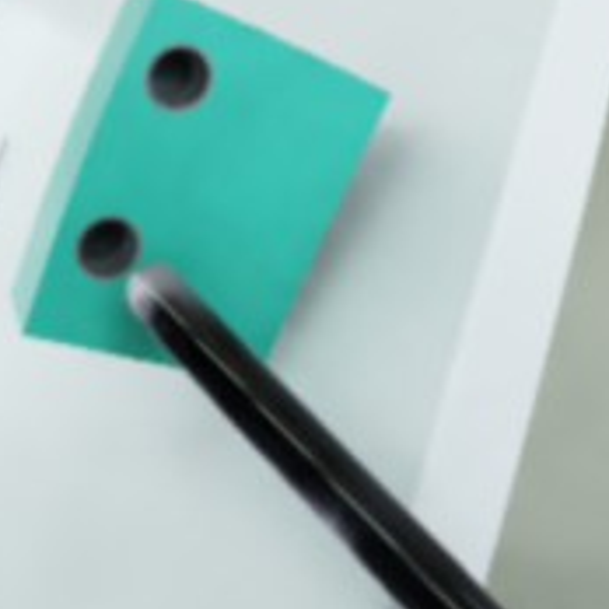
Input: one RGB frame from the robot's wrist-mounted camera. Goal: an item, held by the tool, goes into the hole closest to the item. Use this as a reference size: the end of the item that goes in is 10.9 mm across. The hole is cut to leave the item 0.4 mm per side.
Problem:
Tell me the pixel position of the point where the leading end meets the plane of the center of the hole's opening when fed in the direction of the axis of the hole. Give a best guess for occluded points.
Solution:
[132, 265]

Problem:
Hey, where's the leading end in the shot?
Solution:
[145, 282]

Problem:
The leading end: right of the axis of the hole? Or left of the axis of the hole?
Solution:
Right

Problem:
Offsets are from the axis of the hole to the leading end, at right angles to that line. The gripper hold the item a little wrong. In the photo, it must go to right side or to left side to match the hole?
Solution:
Left side

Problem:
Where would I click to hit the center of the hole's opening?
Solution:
[108, 248]

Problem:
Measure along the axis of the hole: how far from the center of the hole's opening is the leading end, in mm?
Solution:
10.6 mm

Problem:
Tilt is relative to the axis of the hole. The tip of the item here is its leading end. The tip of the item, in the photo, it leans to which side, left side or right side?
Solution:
left

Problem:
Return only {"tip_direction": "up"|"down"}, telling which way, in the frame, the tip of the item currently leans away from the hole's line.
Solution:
{"tip_direction": "up"}

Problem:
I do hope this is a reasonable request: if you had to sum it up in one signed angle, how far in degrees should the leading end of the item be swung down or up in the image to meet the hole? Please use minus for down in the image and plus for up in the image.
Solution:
-20°

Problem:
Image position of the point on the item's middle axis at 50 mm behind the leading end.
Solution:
[307, 456]

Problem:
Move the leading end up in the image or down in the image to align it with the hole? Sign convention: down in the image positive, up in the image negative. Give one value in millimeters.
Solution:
-4.9

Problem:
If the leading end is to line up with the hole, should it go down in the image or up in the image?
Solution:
Up

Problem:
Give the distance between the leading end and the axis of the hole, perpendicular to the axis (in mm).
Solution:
6.5 mm
